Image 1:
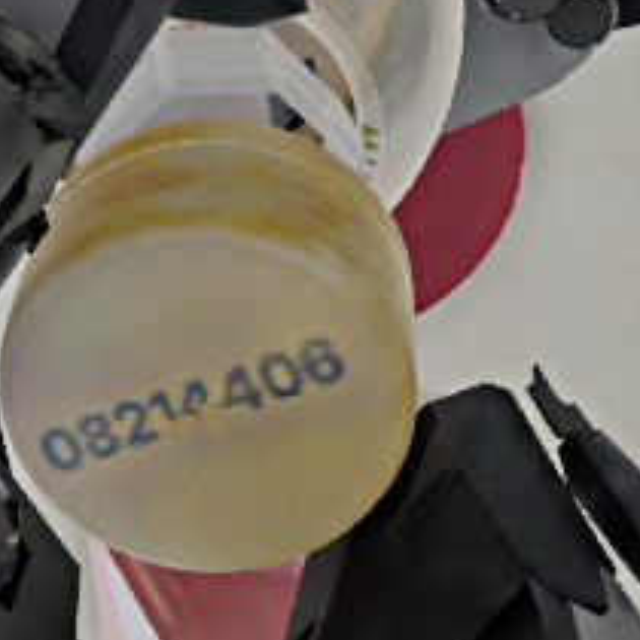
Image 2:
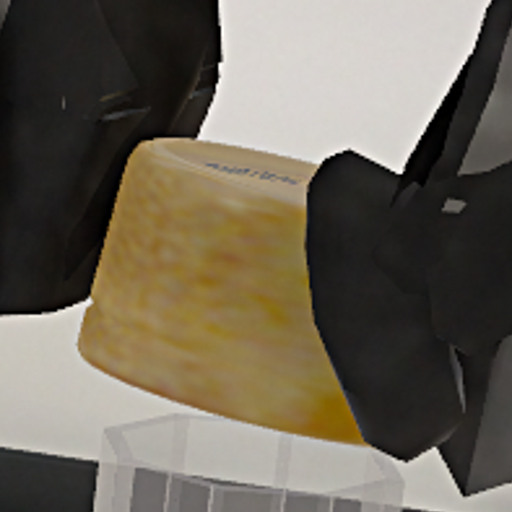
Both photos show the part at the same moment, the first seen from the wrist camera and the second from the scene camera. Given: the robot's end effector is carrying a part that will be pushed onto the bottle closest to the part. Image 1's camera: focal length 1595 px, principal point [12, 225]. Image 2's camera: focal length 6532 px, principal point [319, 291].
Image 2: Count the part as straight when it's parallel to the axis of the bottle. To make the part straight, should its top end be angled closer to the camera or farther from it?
It should be angled closer to the camera.

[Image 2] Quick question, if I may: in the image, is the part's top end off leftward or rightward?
It is off 7° rightward.

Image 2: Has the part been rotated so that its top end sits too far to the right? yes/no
yes

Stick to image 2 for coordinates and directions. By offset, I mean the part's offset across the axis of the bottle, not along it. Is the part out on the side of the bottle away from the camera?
Yes
